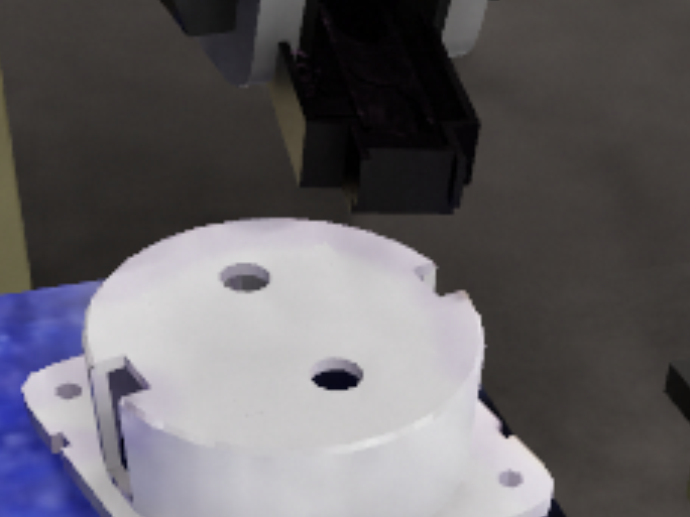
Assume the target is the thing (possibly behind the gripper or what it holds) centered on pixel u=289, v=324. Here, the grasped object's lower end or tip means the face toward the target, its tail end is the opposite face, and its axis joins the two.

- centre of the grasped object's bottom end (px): (363, 123)
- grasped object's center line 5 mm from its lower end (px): (367, 81)
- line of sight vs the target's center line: 53°

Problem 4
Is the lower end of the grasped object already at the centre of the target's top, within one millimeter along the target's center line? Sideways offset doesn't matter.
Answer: no
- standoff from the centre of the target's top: 18 mm
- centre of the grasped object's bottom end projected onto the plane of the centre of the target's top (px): (359, 264)

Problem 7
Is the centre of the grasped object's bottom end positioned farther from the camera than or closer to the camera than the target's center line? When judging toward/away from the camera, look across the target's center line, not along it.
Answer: farther

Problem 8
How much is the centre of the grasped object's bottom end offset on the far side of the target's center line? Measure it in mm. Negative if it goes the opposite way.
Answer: +12

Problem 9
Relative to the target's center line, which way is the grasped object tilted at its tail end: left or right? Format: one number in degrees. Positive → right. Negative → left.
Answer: +4

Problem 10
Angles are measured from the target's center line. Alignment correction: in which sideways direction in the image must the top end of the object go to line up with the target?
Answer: Left

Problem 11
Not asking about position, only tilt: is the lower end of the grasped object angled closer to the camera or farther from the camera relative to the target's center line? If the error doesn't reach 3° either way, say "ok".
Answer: ok

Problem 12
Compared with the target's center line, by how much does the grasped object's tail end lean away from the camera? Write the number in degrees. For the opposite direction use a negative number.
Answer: 0

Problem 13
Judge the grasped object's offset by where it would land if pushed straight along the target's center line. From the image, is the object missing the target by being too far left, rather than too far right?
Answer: No

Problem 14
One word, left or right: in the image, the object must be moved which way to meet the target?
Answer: left
